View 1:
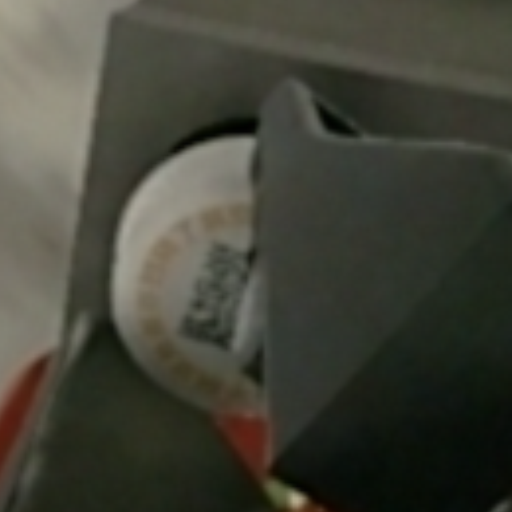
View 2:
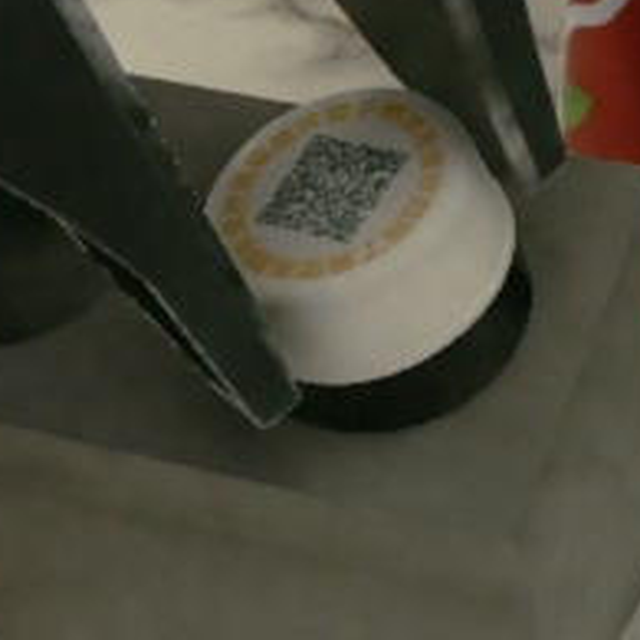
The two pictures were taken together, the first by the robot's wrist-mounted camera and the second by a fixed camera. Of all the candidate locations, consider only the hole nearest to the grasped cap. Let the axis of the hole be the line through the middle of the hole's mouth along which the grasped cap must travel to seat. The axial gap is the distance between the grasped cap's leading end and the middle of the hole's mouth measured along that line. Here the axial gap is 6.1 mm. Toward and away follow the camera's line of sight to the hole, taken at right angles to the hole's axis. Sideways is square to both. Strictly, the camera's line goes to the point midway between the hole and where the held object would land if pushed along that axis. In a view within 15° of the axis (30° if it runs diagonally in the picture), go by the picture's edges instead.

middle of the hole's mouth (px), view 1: [259, 241]
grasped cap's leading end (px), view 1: [248, 259]
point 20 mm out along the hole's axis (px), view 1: [227, 295]
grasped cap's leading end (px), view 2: [375, 268]
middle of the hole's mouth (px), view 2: [384, 305]
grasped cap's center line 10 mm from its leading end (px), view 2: [341, 205]
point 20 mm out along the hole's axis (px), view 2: [343, 192]
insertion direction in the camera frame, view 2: [0.19, 0.61, 0.77]
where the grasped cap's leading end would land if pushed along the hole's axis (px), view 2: [387, 302]
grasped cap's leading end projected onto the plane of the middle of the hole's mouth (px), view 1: [257, 244]

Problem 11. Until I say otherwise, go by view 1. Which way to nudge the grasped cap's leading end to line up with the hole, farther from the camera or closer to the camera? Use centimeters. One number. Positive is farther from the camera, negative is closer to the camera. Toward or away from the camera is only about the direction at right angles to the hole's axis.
-0.05

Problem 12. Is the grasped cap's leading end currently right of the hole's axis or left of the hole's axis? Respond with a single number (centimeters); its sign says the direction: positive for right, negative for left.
0.00

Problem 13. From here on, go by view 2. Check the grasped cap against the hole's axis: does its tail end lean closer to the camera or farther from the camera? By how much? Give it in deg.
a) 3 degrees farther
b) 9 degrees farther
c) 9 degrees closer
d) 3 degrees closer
b

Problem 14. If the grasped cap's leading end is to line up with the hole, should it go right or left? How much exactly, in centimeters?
left, 0.04 cm

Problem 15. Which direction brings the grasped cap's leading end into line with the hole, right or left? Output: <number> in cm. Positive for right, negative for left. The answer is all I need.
-0.04
